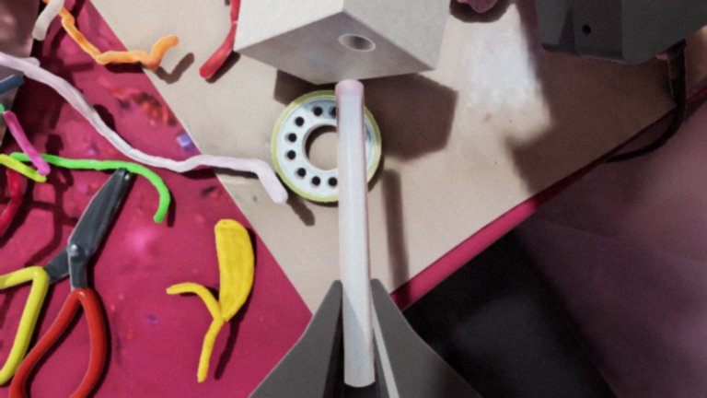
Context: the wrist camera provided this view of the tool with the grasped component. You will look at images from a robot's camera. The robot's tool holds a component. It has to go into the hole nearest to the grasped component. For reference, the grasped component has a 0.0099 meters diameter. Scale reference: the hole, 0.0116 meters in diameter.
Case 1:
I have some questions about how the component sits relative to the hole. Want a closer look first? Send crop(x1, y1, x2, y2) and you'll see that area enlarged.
crop(230, 0, 440, 210)
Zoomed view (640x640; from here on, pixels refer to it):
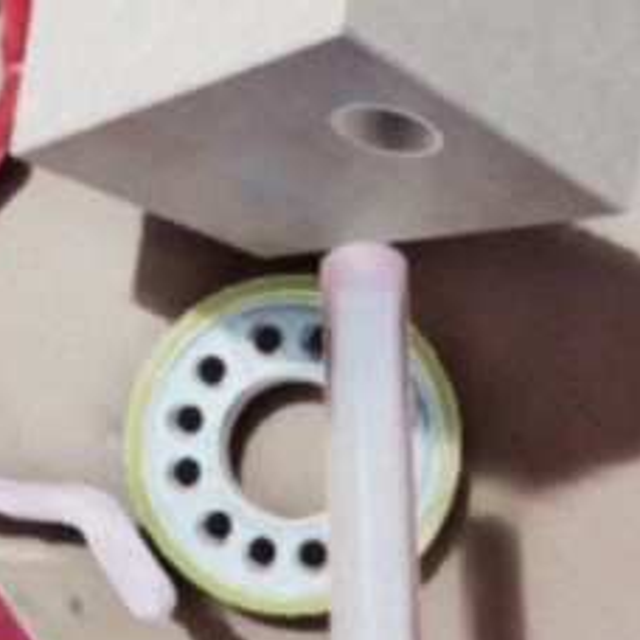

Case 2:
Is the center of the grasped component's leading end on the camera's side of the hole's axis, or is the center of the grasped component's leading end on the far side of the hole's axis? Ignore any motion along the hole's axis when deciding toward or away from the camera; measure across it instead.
far side

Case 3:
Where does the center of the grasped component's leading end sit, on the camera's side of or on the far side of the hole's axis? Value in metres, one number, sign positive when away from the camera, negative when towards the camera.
0.004

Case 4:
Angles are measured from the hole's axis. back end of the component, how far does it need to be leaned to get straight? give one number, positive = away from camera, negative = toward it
+15°

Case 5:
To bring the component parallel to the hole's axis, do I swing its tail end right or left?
left

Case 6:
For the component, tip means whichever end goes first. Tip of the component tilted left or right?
Left

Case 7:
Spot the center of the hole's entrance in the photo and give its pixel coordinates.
[386, 131]

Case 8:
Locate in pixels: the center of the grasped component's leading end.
[363, 265]

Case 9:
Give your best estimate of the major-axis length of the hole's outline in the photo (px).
104

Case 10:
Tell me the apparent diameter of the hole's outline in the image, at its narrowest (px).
41

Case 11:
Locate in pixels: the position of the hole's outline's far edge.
[383, 150]

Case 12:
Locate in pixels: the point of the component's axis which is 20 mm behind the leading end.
[369, 427]

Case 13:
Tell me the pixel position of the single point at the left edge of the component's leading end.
[321, 264]

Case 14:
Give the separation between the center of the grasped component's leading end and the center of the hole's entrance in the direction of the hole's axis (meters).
0.014

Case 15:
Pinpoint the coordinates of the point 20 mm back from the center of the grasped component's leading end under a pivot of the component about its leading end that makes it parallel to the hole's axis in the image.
[332, 434]

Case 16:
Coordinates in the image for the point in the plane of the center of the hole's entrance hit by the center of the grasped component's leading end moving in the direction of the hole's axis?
[385, 146]

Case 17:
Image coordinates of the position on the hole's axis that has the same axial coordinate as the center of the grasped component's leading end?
[363, 255]
